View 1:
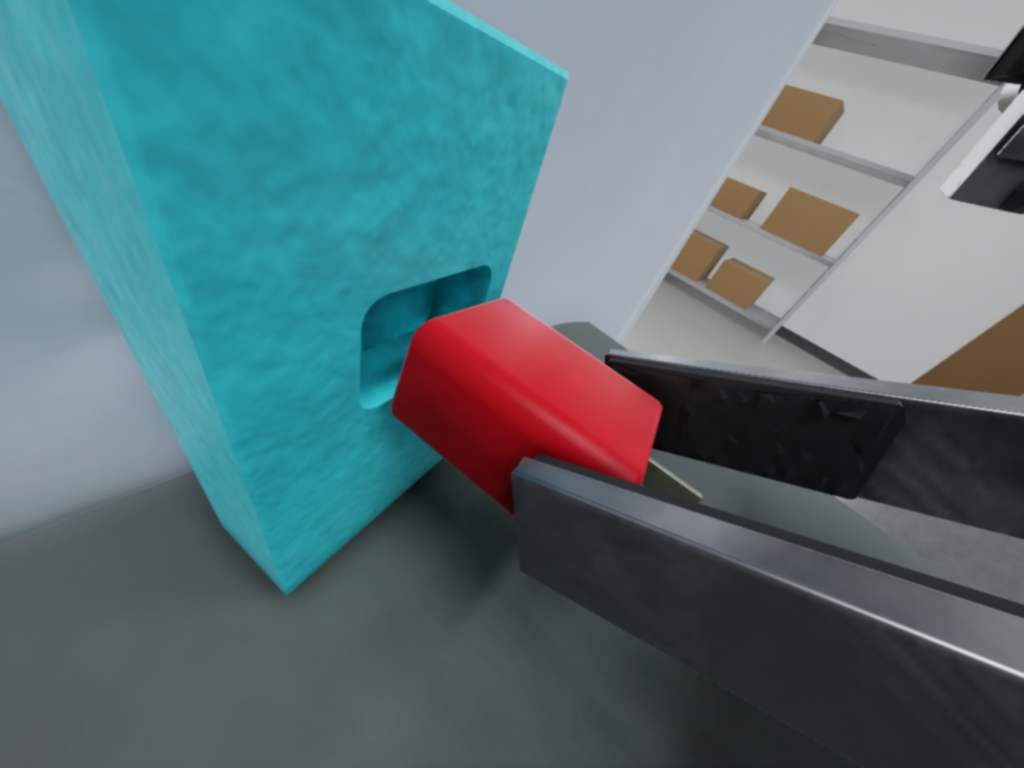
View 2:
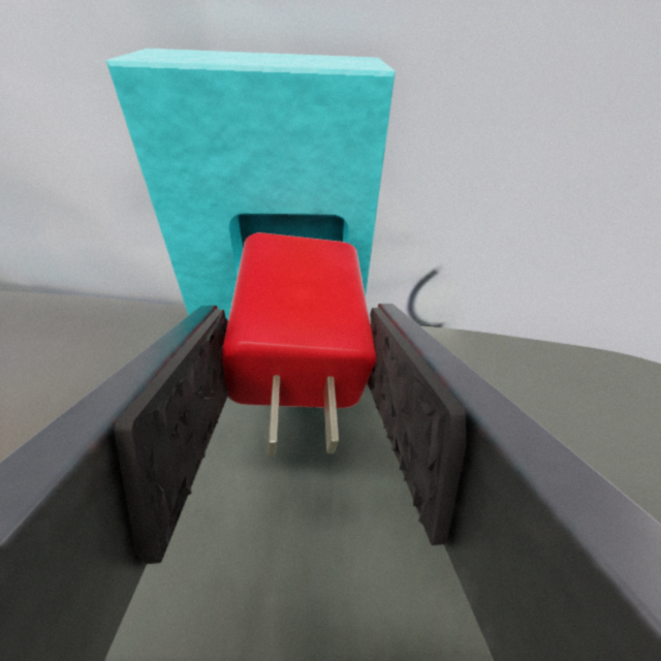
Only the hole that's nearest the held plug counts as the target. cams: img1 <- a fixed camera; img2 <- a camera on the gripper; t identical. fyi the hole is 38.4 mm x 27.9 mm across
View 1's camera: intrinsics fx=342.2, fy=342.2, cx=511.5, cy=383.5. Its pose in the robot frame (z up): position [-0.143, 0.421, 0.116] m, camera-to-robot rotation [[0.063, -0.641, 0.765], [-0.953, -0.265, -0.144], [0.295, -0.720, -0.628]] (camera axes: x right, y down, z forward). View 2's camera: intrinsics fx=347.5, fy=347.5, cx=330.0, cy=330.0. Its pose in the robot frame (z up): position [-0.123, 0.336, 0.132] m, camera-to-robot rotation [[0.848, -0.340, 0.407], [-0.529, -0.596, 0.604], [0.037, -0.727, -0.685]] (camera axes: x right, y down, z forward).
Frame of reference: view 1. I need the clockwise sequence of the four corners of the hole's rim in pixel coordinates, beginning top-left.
[361, 301], [496, 261], [470, 351], [359, 417]
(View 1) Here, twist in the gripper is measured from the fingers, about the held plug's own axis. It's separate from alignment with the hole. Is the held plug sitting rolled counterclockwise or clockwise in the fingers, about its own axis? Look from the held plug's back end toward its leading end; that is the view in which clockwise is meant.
Clockwise
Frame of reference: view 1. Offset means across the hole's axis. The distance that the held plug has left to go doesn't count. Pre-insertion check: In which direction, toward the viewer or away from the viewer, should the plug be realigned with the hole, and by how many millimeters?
Toward the viewer, 4.4 mm
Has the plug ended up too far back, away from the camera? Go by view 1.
Yes
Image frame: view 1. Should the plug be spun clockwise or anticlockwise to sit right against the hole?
anticlockwise
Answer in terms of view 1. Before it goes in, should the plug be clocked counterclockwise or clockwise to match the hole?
counterclockwise
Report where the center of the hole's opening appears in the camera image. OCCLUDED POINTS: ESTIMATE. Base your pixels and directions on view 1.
[432, 334]
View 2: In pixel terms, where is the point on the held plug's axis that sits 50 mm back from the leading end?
[298, 395]
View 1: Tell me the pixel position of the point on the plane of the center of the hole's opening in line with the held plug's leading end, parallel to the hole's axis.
[439, 340]
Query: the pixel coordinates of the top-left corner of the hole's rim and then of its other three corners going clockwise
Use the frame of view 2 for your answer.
[226, 213], [349, 214], [344, 286], [239, 286]
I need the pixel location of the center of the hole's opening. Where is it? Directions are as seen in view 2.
[290, 253]
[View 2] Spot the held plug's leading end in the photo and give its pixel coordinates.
[299, 267]
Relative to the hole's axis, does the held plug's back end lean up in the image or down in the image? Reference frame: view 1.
Down
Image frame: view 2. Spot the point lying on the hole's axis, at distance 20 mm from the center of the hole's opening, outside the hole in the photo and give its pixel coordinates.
[288, 288]
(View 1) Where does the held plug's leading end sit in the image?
[452, 349]
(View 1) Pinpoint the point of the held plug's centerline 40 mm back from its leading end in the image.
[594, 456]
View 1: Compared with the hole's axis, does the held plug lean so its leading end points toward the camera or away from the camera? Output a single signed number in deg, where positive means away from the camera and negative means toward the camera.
-3
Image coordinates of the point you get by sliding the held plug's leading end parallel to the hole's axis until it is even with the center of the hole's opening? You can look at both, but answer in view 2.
[299, 261]
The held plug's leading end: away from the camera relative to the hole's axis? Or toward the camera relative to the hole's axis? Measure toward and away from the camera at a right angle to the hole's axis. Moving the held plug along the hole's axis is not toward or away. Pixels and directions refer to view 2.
Away
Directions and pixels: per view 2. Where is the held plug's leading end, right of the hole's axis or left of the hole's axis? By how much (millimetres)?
Right, 3.3 mm
